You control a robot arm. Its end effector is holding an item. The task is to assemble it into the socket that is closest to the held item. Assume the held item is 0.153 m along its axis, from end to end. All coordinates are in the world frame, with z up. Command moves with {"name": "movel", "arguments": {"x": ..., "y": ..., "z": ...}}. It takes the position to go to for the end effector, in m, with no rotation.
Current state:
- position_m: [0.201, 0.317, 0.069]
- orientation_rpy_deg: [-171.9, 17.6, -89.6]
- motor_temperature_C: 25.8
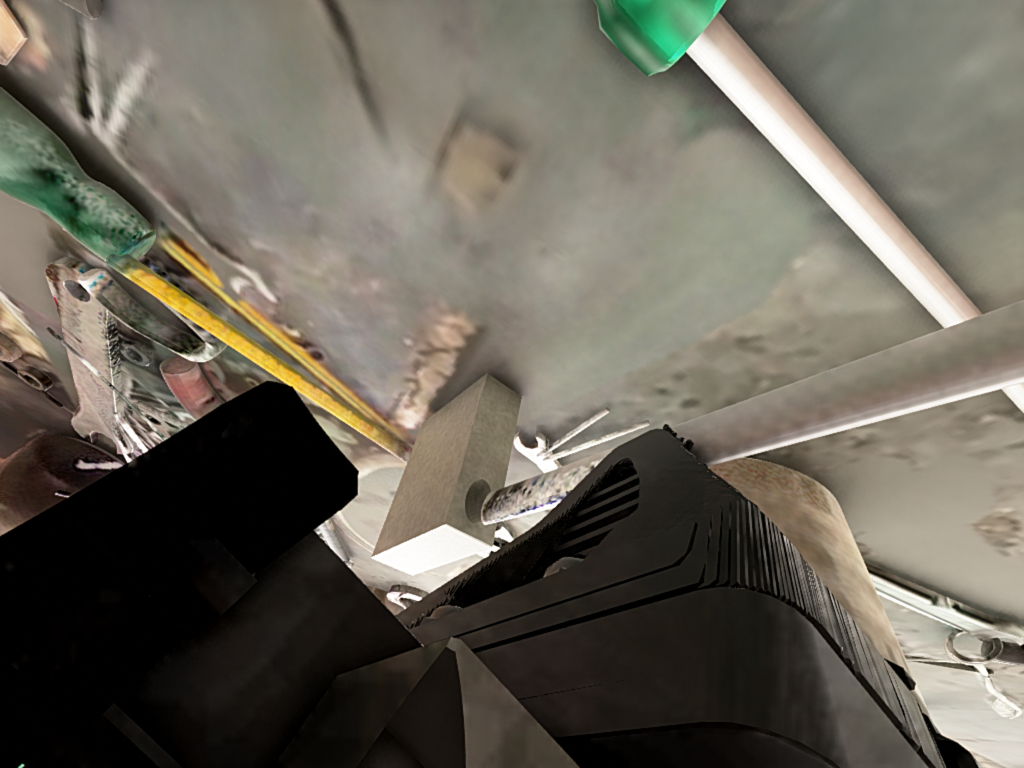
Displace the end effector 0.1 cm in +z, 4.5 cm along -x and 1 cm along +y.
{"name": "movel", "arguments": {"x": 0.156, "y": 0.327, "z": 0.070}}
